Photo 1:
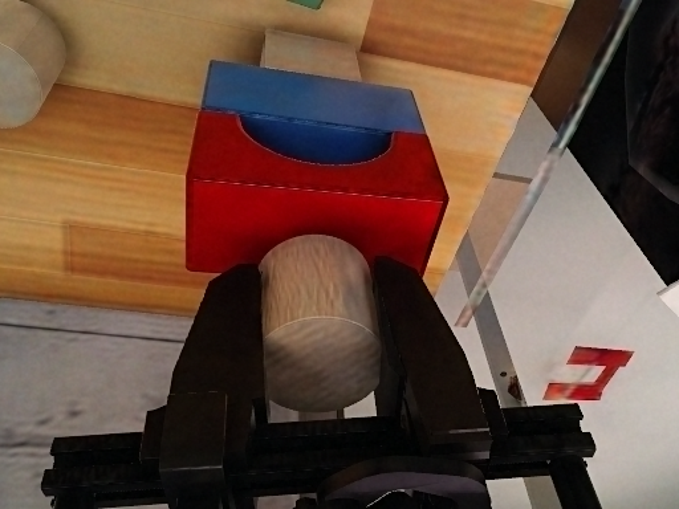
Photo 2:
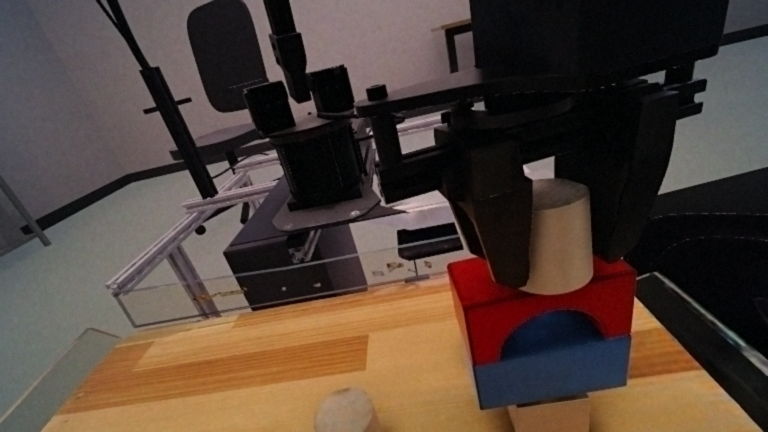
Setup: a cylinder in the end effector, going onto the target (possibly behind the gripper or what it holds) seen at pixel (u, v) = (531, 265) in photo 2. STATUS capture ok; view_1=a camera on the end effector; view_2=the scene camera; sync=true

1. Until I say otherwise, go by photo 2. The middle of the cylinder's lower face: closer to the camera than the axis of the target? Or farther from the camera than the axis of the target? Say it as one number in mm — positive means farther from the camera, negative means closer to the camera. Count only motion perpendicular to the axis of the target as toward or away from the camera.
-9

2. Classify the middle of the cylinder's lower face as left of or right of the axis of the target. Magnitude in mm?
Right, 5 mm

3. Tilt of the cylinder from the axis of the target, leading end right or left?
Right

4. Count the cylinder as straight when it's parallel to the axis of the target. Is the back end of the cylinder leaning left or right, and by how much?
Left, 2.7°

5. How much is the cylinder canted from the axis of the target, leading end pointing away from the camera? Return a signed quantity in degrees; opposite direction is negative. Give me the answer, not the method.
-4.8

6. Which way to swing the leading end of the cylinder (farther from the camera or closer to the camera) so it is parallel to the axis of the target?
Farther
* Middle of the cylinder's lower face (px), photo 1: (313, 280)
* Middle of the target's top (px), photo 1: (314, 237)
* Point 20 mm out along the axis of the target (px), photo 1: (318, 297)
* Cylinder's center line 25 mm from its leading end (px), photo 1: (318, 353)
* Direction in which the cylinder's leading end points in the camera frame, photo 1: [-0.08, -0.59, 0.81]
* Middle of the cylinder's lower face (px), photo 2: (546, 271)
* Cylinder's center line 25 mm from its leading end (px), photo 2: (539, 205)
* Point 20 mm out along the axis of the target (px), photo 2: (529, 220)
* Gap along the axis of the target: 4 mm
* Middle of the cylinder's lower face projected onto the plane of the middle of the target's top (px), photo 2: (546, 281)
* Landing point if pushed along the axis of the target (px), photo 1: (312, 269)
